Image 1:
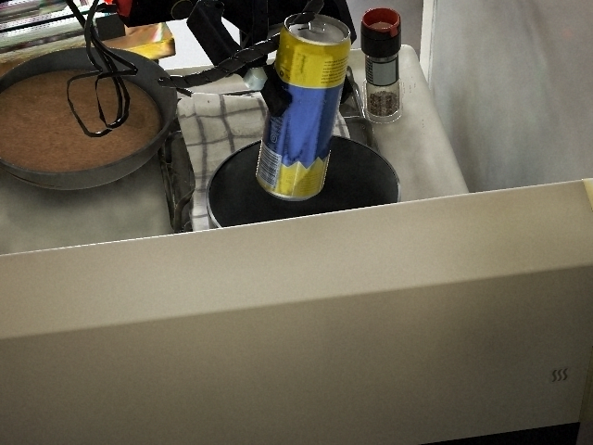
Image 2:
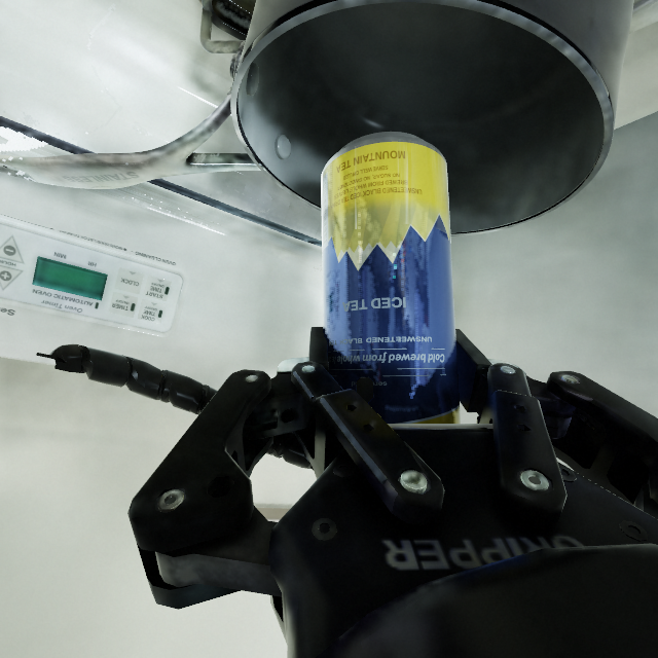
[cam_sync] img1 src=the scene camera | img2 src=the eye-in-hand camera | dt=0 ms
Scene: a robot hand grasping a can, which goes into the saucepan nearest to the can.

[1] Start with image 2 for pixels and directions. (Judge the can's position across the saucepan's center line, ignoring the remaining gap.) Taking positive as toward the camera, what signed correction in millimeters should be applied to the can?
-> -8.0 mm

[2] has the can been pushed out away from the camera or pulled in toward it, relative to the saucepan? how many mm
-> pulled in toward the camera, 8.0 mm

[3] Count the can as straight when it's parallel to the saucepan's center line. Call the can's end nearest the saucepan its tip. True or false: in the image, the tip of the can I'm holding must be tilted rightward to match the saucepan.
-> True

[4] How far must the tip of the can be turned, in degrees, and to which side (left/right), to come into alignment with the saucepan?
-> 13 degrees, right

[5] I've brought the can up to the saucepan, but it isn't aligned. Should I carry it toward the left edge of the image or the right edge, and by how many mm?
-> The right edge, 9.3 mm
